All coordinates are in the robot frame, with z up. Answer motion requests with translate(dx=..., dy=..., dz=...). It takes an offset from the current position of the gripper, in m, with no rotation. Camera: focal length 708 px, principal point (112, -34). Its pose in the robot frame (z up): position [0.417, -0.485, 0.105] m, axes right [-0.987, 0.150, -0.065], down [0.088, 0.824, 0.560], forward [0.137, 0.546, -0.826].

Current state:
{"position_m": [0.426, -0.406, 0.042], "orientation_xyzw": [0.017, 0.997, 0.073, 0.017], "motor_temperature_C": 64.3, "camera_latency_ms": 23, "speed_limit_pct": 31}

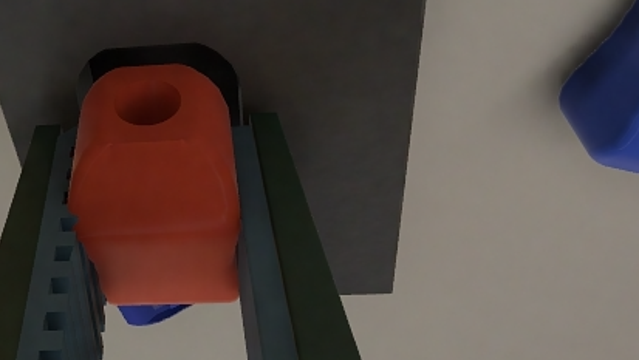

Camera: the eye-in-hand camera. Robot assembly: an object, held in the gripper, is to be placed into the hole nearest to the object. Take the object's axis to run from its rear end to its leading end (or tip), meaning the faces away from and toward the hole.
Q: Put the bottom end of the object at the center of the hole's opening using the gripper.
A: translate(dx=-0.001, dy=0.000, dz=-0.003)
